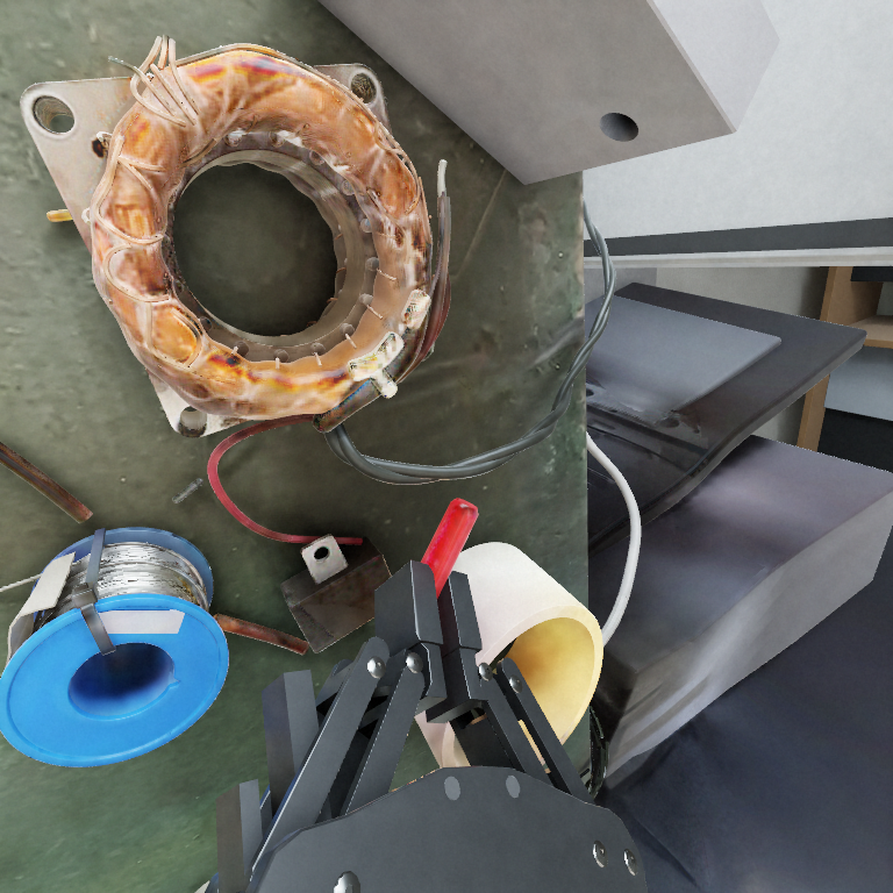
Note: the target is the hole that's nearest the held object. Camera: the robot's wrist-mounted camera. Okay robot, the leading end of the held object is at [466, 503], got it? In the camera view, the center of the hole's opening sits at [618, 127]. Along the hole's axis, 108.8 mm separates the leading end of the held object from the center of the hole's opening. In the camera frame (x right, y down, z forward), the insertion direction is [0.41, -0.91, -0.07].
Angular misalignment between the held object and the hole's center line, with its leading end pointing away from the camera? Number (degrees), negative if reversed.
0.3

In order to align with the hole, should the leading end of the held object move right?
no

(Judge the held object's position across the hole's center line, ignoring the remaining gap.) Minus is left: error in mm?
4.8 mm

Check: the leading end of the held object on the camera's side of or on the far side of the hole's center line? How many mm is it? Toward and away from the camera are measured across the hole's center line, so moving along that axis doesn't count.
camera's side, 7.4 mm
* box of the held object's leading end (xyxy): [453, 496, 480, 510]
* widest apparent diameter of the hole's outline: 41 px
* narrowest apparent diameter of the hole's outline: 27 px
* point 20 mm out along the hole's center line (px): [586, 197]
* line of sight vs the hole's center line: 57.6°
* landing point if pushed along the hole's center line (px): [643, 116]
